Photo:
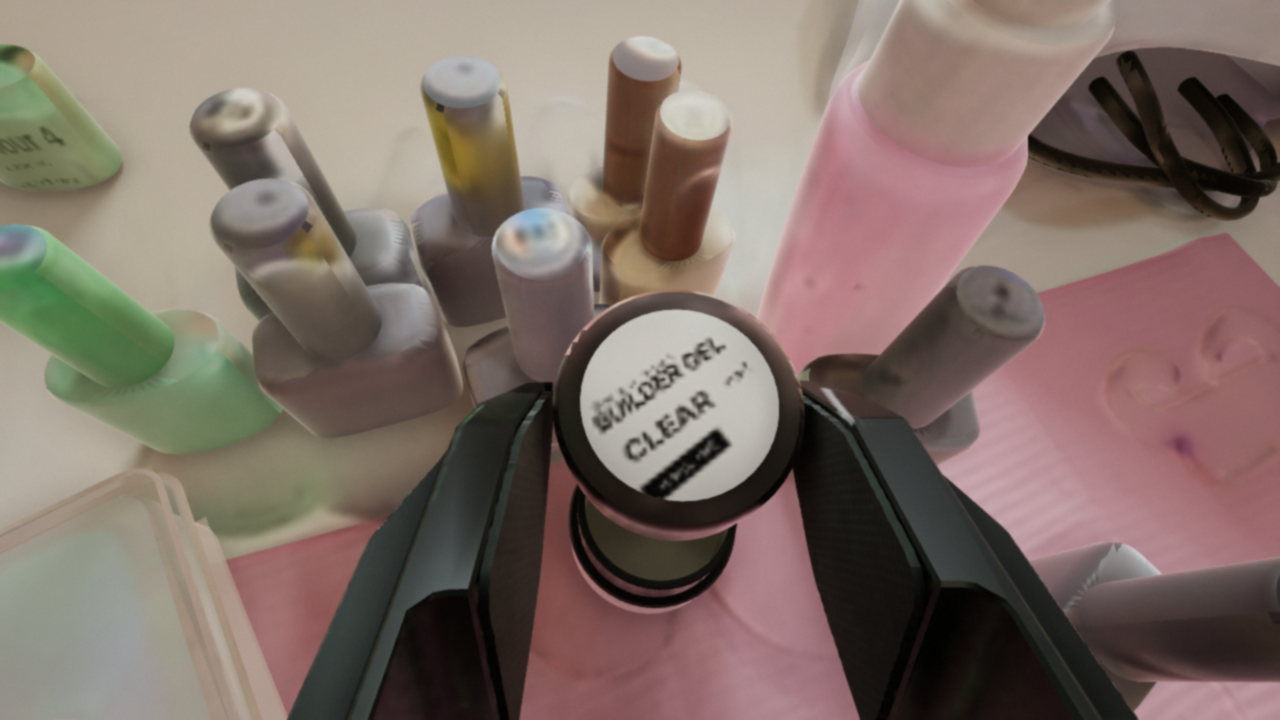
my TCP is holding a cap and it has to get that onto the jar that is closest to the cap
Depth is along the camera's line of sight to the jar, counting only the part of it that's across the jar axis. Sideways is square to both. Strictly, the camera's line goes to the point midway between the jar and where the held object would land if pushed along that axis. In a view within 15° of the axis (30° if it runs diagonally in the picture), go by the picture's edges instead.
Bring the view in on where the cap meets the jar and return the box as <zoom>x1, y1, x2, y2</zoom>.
<zoom>490, 270, 890, 670</zoom>
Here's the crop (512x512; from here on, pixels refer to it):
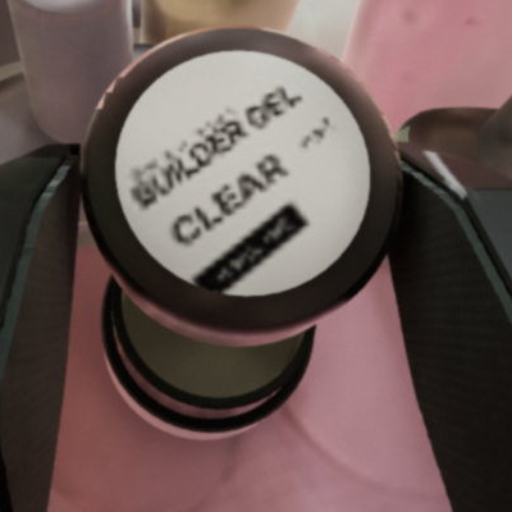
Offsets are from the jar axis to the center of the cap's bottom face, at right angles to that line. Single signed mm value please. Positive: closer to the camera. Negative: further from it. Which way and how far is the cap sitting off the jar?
-6
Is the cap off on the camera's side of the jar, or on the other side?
the other side
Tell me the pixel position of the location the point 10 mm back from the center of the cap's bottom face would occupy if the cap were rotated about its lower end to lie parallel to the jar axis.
[244, 171]
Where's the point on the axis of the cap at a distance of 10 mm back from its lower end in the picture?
[240, 180]
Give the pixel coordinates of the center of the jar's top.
[215, 298]
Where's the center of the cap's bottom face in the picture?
[234, 200]
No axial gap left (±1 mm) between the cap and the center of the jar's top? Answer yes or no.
No
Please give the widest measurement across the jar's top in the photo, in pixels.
211
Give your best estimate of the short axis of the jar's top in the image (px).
202
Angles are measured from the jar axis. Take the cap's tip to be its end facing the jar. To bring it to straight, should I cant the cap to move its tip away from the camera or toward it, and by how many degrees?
Tip toward the camera, 7.3°
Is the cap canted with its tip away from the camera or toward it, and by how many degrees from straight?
Tip away from the camera, 7.3°
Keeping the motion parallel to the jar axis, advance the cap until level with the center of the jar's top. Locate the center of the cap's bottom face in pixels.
[212, 258]
